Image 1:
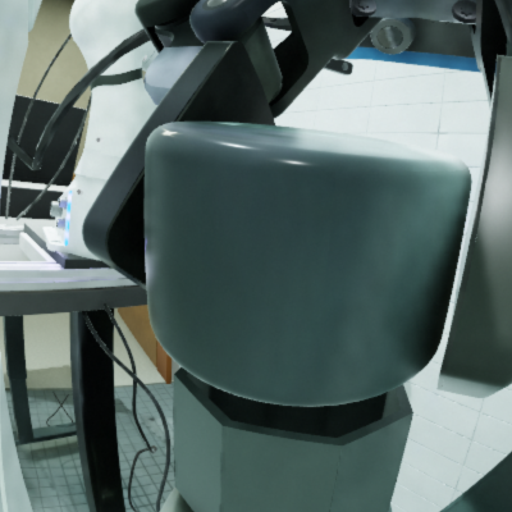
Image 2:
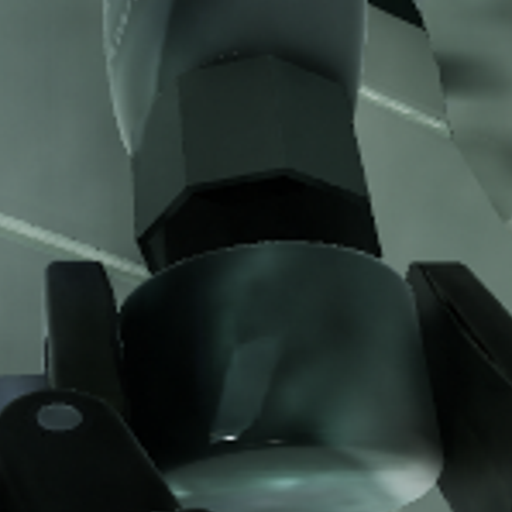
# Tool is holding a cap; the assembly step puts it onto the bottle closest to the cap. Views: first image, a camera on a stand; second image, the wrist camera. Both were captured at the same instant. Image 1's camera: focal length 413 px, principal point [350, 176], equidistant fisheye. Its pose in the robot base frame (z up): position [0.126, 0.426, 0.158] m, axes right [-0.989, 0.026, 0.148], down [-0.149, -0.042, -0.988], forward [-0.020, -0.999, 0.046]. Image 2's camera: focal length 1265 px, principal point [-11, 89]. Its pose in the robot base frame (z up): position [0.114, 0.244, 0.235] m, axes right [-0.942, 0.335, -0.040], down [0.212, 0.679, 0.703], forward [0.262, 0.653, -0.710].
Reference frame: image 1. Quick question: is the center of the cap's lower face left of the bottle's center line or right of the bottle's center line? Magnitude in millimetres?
Left, 1.0 mm
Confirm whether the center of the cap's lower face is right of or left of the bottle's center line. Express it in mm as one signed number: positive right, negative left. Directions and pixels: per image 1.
-1.0
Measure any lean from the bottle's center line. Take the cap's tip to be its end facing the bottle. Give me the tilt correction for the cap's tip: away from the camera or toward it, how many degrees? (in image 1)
Toward the camera, 12°
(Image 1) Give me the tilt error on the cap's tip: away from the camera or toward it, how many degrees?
Away from the camera, 12°
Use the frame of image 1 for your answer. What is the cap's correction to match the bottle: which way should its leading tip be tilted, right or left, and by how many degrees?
Left, 2 degrees
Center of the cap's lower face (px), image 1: [297, 320]
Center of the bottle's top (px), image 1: [297, 378]
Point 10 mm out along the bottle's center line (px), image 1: [307, 308]
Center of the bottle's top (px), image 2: [261, 249]
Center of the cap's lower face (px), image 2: [260, 302]
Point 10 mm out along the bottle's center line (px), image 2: [270, 314]
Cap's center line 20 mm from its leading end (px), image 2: [281, 464]
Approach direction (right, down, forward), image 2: [0.04, -0.70, 0.71]
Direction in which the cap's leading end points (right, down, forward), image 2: [0.00, -0.83, 0.55]
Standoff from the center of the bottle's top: 8.0 mm
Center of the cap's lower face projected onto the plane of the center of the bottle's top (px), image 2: [253, 250]
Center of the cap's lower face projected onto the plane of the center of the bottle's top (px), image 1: [290, 376]
